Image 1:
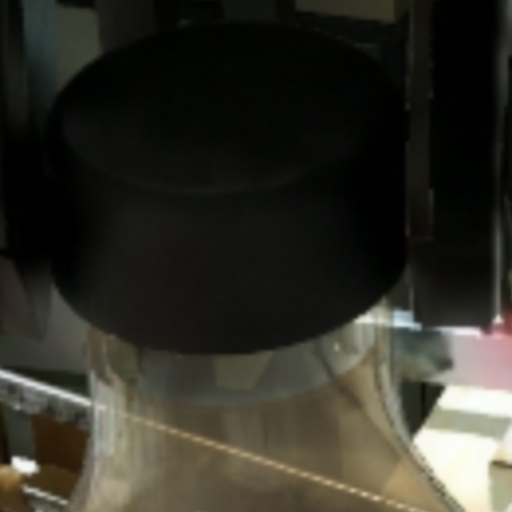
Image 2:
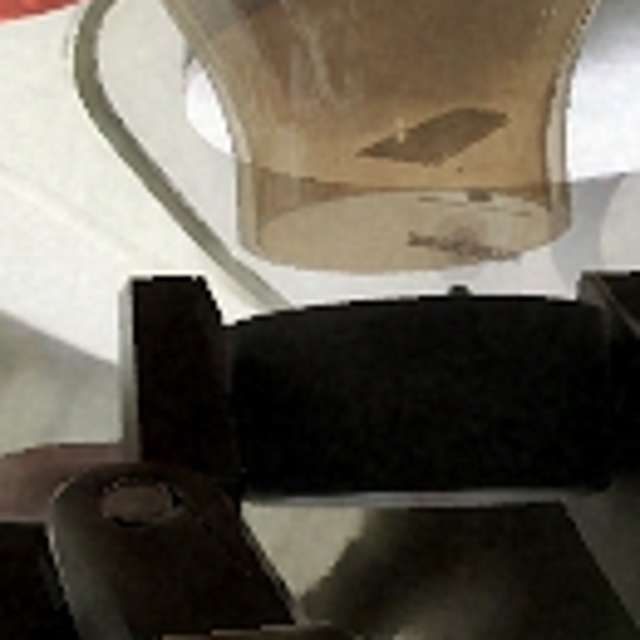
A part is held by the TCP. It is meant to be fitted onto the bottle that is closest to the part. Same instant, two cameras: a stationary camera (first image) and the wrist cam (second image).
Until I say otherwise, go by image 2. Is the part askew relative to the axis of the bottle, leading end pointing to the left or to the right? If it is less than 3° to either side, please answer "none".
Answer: none
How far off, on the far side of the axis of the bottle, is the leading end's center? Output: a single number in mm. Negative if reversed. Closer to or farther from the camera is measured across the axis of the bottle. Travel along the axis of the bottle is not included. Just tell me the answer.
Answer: -0.6
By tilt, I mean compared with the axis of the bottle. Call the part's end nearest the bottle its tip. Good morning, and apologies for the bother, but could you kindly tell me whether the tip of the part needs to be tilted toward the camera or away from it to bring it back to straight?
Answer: Away
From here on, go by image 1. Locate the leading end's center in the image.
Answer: (231, 250)
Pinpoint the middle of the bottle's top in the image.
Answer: (241, 331)
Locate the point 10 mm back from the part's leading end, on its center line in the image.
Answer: (225, 148)
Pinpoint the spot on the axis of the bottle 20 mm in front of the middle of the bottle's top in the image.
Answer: (221, 116)
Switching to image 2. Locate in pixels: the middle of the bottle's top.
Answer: (403, 234)
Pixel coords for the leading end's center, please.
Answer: (406, 322)
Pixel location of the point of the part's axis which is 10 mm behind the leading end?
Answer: (414, 448)
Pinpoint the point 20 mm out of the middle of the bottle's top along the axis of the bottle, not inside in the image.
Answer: (415, 481)
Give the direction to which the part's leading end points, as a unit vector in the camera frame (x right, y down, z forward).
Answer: [-0.02, -0.98, 0.18]
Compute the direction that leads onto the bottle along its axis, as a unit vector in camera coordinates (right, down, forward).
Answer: [0.02, -0.96, 0.26]
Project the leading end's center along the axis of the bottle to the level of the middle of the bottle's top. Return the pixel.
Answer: (402, 232)
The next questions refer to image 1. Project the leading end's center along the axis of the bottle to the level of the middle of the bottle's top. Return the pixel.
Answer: (238, 327)
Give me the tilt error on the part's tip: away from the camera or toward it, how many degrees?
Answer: Away from the camera, 5°
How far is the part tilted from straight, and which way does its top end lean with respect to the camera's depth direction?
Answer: 5 degrees, top end toward the camera
